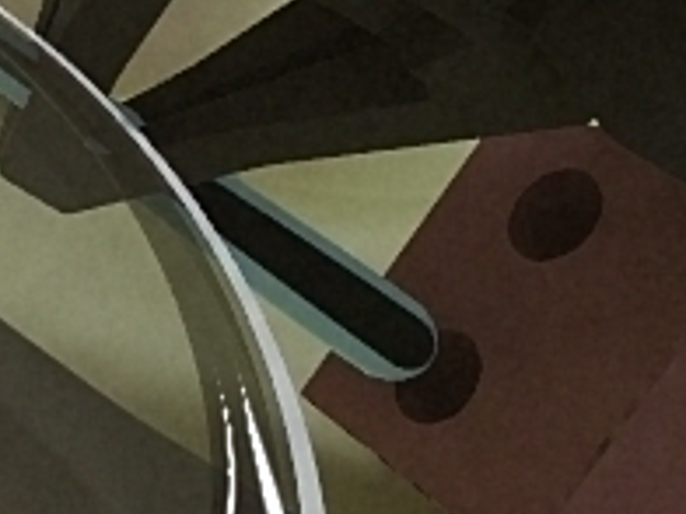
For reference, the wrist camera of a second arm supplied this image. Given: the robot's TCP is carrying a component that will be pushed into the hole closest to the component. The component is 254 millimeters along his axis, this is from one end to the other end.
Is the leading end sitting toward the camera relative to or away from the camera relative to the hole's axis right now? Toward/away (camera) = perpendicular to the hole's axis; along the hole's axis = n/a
Toward
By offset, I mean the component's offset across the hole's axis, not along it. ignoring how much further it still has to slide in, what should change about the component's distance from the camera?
make it farther
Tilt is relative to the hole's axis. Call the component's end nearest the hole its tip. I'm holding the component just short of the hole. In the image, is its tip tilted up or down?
Down
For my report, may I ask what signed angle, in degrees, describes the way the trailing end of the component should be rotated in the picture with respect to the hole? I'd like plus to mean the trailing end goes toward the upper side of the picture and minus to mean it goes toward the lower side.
-4.4°
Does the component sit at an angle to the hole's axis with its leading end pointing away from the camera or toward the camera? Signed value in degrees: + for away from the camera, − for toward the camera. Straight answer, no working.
1.5
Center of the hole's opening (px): (436,376)
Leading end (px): (419,358)
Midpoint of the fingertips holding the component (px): (28,184)
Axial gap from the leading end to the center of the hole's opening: 7.8 mm
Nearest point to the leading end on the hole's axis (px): (397,352)
